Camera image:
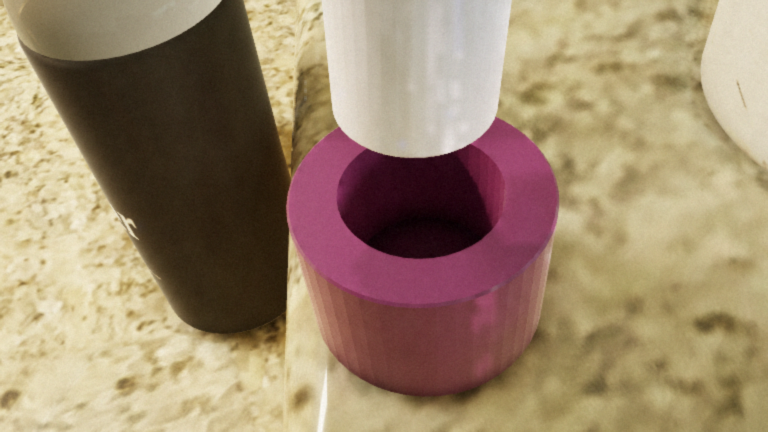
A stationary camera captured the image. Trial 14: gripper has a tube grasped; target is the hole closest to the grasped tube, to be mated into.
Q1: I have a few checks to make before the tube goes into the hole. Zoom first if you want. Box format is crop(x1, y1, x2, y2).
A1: crop(300, 0, 630, 330)
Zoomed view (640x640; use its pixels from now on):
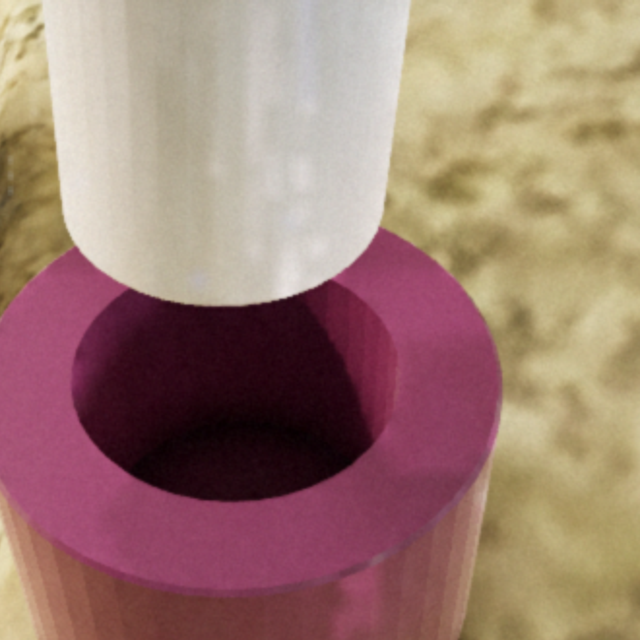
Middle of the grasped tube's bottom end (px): (222, 206)
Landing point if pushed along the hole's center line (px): (231, 366)
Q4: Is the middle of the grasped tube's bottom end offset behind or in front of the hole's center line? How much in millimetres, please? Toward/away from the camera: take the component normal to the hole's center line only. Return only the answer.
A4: Behind, 0.6 mm
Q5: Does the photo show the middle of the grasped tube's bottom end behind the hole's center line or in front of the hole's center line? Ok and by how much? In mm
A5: Behind, 0.6 mm
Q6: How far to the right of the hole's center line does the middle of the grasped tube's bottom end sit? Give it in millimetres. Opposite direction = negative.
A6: -0.2
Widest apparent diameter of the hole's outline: 329 px
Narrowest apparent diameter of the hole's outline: 243 px
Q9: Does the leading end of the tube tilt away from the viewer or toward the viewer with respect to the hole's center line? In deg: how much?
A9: Toward, 2.6°
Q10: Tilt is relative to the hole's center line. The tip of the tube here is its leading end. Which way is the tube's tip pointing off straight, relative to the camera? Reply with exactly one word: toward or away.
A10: toward
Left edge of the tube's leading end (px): (63, 211)
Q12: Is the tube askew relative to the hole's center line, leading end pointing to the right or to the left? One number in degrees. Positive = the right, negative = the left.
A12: -2.7
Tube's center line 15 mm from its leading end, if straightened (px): (215, 92)
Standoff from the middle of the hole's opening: 26.0 mm
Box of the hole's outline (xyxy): [71, 257, 400, 501]
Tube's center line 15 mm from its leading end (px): (221, 88)
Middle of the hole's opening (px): (233, 369)
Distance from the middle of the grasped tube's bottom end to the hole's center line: 0.6 mm
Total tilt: 3.7°
